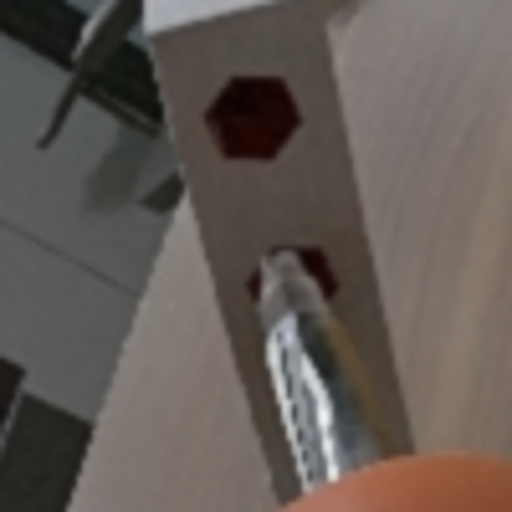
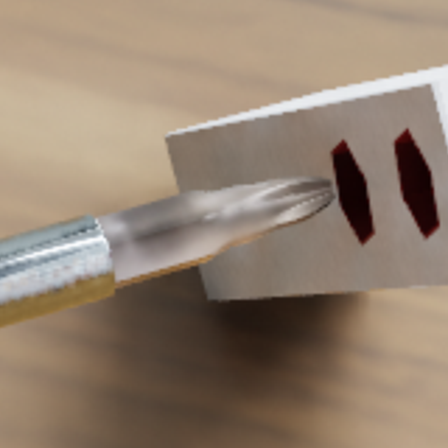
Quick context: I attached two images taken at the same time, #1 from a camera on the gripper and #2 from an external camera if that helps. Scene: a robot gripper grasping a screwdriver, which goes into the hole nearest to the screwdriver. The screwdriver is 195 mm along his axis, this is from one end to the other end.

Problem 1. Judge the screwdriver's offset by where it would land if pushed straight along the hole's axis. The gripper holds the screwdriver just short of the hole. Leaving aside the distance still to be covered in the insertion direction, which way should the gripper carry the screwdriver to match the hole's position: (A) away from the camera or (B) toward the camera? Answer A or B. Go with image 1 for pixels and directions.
A
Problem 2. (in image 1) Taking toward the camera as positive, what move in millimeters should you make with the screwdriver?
-5 mm
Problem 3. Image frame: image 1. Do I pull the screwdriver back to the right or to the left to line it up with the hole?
right
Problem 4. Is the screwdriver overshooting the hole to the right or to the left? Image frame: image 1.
left
